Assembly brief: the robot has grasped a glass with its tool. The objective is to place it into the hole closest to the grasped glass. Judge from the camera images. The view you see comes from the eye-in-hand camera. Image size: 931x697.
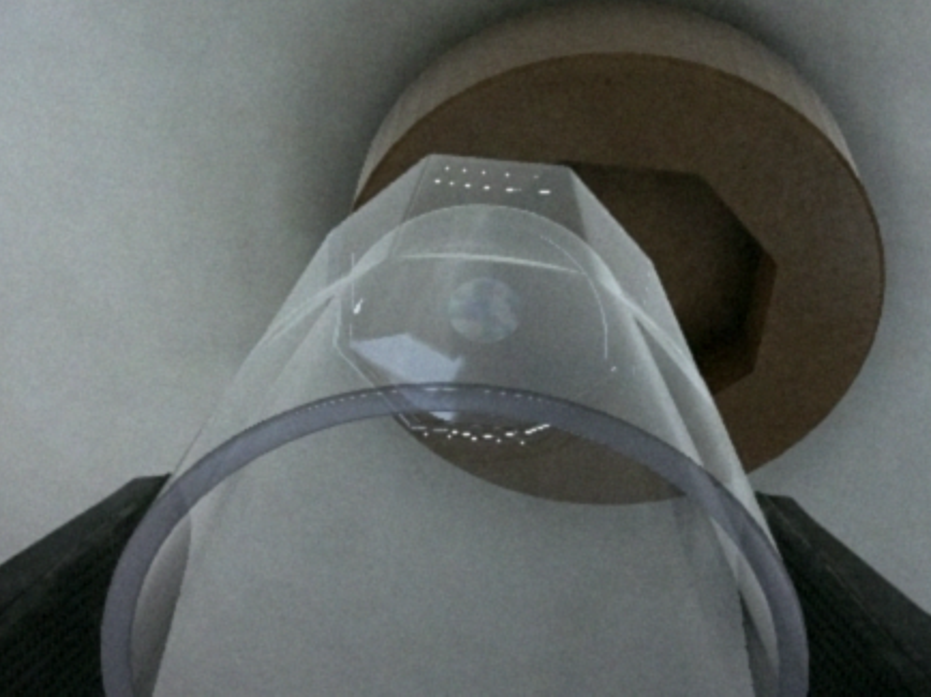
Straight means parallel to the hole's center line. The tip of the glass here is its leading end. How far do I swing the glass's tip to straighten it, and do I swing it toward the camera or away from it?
7°, toward the camera
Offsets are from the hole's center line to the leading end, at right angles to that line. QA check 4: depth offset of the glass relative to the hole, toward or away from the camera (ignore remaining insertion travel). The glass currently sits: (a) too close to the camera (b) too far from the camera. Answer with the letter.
a
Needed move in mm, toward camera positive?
-7.5 mm
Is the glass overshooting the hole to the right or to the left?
left
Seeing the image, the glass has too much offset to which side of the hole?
The left
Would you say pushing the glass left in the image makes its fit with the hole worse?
Yes
